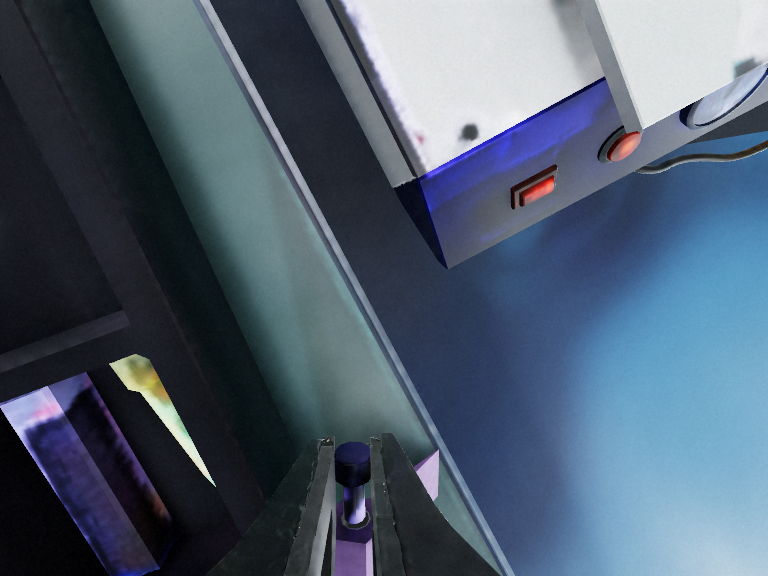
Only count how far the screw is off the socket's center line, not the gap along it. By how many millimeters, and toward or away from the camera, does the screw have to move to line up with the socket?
1.9 mm away from the camera.
